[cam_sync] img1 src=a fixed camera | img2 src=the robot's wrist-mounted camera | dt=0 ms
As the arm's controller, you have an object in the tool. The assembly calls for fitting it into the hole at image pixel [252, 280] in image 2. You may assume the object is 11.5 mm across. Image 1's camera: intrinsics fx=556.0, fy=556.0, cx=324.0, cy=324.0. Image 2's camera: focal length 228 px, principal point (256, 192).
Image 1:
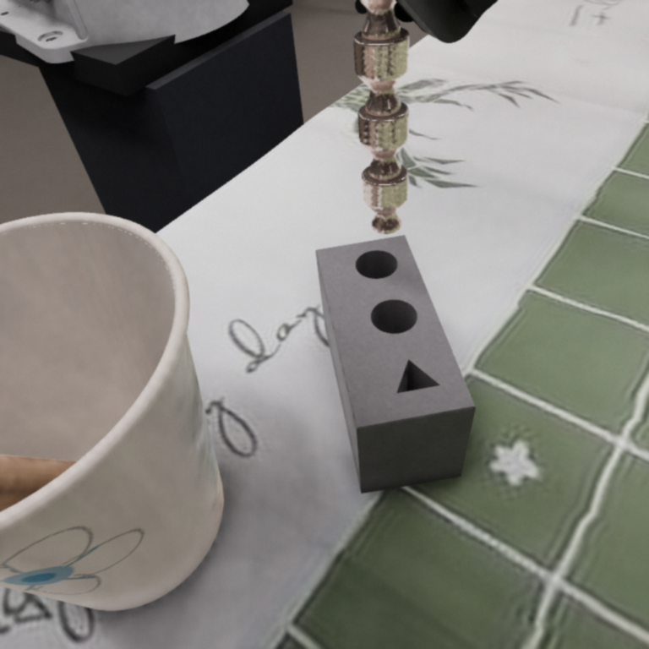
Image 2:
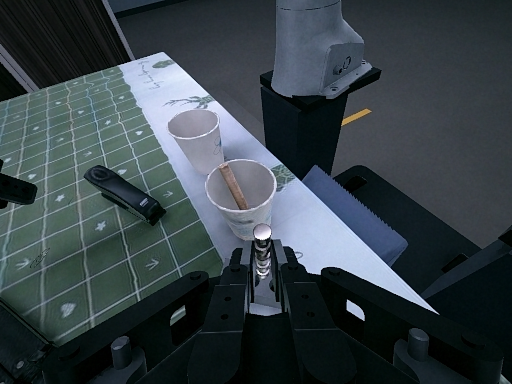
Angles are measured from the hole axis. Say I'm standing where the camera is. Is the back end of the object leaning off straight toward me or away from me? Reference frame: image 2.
Toward
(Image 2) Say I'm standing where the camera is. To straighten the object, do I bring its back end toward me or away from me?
Away
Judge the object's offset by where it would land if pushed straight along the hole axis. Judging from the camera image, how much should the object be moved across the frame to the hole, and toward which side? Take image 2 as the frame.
10 mm toward the left
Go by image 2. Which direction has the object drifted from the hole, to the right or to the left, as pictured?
It has drifted to the right.
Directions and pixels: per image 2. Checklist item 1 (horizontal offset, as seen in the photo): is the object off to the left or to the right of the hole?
Right
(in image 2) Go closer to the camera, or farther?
Farther.
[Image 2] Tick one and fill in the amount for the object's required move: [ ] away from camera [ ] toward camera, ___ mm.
Away from camera, 6 mm
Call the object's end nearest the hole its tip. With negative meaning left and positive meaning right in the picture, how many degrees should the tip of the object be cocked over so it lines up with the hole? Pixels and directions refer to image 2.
4°
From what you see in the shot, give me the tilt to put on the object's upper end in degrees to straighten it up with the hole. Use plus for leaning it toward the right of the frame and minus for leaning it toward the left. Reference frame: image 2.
-4°
